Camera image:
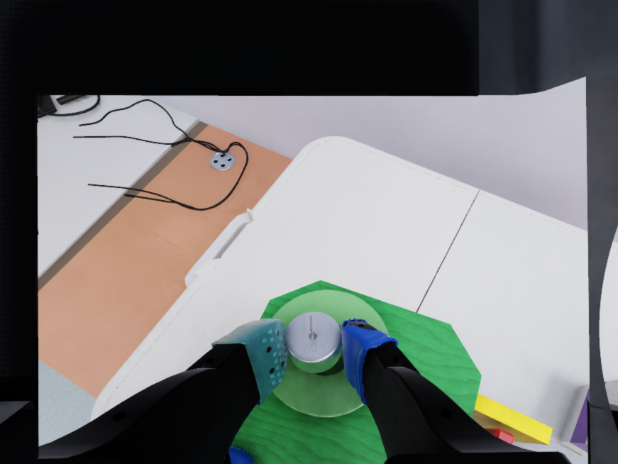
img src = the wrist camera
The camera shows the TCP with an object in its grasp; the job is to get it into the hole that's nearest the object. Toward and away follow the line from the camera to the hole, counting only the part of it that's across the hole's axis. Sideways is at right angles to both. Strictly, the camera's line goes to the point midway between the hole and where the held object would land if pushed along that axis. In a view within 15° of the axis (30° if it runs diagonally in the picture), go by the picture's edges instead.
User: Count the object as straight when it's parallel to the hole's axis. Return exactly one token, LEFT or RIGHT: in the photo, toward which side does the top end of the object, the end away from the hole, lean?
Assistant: RIGHT
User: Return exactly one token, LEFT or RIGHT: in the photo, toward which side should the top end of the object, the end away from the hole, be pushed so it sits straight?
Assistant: LEFT
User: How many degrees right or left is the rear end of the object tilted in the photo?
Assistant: 3° right.
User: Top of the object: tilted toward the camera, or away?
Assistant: Away
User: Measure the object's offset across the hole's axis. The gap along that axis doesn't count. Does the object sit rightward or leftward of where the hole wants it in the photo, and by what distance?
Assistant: Leftward, 5 mm
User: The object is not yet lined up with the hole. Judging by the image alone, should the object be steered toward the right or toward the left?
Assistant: Toward the right
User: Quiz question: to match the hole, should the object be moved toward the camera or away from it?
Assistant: Away from it
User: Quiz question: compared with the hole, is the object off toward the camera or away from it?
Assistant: Toward it
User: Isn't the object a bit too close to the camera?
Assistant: Yes
